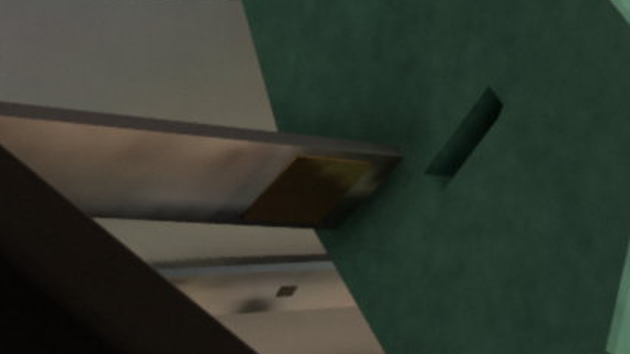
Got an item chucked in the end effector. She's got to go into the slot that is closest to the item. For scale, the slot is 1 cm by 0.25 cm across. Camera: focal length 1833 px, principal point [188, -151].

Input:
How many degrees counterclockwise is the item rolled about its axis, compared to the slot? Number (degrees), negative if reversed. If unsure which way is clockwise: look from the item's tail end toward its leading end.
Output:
-2
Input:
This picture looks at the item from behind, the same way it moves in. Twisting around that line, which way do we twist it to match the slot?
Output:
Counterclockwise.
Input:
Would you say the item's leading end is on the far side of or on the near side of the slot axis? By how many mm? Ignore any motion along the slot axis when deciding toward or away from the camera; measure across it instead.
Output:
Far side, 9.0 mm
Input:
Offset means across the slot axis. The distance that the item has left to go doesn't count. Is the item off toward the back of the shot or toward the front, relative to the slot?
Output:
Toward the back
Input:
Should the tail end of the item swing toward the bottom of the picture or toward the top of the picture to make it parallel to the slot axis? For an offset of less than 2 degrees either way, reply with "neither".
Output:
neither
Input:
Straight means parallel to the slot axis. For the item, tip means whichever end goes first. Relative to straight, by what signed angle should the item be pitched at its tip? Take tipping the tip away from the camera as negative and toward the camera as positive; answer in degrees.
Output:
+10°
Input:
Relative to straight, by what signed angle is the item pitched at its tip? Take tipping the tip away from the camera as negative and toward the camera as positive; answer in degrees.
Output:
-10°
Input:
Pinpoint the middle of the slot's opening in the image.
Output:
[463, 142]
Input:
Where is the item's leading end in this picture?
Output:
[366, 188]
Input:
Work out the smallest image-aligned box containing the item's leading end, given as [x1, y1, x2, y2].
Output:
[329, 145, 404, 230]
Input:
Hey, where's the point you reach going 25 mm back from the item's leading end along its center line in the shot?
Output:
[156, 171]
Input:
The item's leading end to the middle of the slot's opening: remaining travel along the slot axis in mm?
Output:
1.8 mm
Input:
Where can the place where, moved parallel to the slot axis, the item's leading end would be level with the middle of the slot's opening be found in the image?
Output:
[382, 188]
